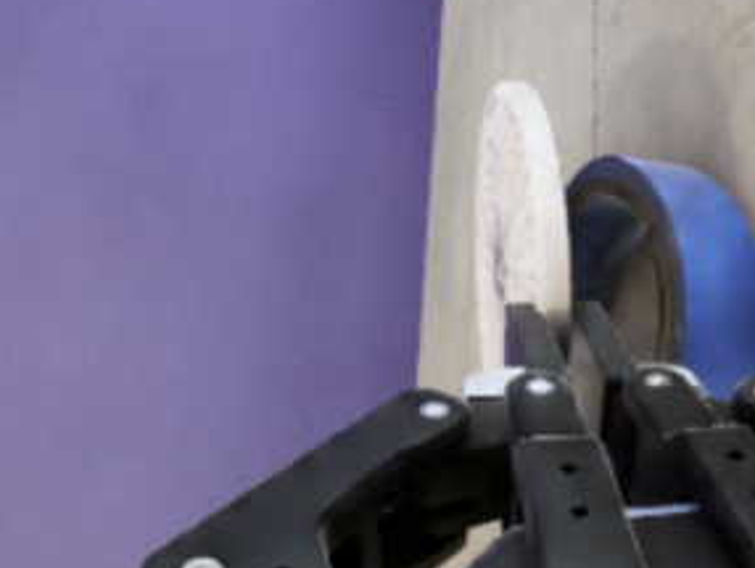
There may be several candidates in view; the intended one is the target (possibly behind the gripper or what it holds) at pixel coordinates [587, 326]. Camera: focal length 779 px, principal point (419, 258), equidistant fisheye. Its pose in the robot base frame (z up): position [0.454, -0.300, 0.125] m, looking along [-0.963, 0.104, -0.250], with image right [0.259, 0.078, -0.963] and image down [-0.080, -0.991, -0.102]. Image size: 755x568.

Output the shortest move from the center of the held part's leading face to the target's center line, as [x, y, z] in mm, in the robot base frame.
[3.4, -13.4, 0.0]
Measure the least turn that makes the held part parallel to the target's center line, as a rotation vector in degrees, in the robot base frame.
[-7, 12, 0]
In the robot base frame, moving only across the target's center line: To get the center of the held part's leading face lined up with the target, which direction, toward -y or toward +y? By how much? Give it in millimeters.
13.4 mm -y
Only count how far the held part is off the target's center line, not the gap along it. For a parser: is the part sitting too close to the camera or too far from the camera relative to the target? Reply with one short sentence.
It is too far from the camera.
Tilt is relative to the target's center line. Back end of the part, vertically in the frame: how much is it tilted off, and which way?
8°, down
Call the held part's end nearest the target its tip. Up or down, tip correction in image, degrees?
Down 8°
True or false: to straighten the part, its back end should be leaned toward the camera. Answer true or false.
true
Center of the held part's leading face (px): (527, 272)
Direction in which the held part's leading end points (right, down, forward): [1.00, -0.03, 0.06]
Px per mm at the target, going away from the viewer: 1.7
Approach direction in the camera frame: [0.96, 0.10, 0.25]
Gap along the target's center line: 17.8 mm
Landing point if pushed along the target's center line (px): (585, 279)
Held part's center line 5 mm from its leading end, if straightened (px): (510, 271)
